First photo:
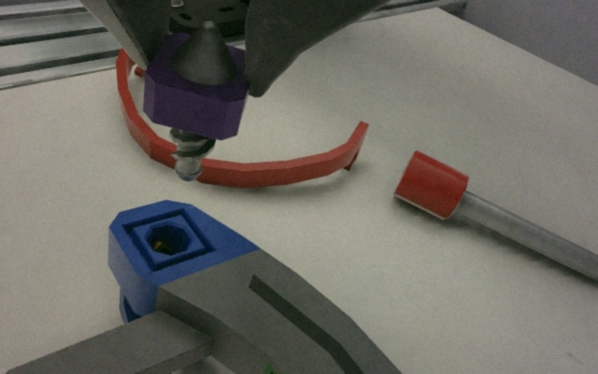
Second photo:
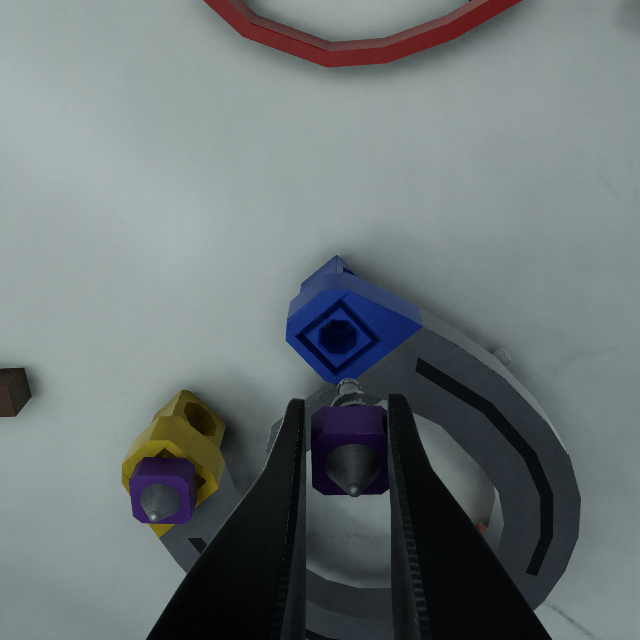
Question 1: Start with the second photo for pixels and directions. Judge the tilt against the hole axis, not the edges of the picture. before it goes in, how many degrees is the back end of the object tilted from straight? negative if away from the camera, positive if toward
-7.3°

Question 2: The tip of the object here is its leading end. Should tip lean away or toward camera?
away

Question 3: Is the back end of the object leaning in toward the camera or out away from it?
away

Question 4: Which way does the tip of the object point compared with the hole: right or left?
Left

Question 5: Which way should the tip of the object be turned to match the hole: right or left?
Right

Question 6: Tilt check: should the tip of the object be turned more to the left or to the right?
right

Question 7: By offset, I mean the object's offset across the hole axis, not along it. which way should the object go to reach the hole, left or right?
left

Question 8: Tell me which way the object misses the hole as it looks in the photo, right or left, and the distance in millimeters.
Right, 3 millimeters

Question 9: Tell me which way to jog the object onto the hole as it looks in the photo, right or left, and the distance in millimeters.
Left, 3 millimeters

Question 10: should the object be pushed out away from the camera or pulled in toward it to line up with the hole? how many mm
pulled in toward the camera, 2 mm

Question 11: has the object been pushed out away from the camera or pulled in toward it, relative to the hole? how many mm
pushed out away from the camera, 2 mm

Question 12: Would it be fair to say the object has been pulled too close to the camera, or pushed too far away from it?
pushed
